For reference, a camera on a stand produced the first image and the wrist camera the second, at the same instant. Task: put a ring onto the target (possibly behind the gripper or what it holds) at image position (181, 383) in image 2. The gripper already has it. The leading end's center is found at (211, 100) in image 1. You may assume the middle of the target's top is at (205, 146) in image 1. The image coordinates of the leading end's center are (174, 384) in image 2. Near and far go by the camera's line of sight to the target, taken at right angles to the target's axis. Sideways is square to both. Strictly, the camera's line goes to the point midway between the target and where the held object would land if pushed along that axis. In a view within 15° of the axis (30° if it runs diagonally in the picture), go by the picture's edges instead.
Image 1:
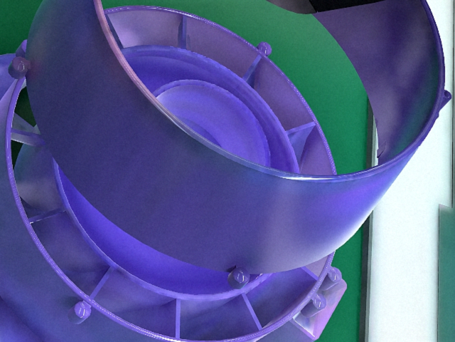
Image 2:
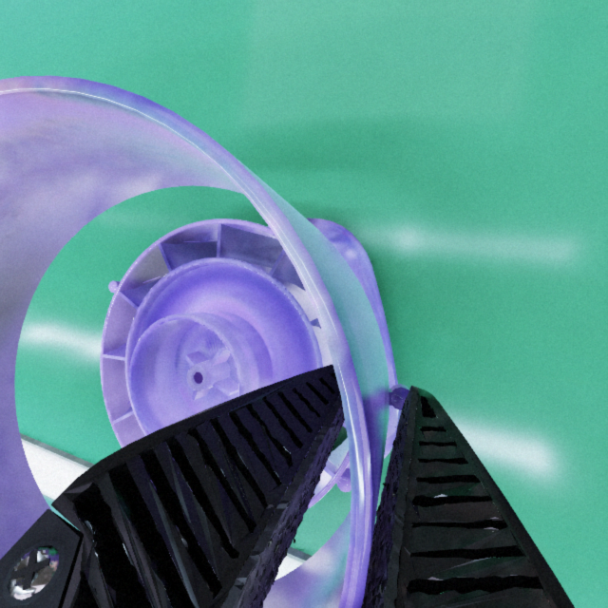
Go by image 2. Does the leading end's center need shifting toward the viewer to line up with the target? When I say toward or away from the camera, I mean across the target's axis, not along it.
no
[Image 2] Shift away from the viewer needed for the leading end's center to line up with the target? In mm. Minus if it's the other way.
10.3
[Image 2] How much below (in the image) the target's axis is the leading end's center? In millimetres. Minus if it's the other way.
-0.5
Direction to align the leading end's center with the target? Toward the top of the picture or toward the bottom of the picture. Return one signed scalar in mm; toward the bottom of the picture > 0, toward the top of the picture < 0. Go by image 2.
0.5
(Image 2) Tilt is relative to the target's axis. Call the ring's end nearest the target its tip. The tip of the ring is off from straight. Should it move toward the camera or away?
toward
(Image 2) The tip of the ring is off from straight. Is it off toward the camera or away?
away
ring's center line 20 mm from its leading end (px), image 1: (236, 65)
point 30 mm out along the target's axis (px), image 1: (246, 108)
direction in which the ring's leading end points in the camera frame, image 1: [-0.40, 0.51, 0.76]
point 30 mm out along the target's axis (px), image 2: (103, 411)
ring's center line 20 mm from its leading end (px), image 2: (124, 402)
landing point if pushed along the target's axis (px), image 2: (203, 374)
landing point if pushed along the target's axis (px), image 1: (193, 119)
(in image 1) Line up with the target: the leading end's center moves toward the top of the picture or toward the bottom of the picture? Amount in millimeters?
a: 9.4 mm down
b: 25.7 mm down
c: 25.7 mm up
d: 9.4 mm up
a
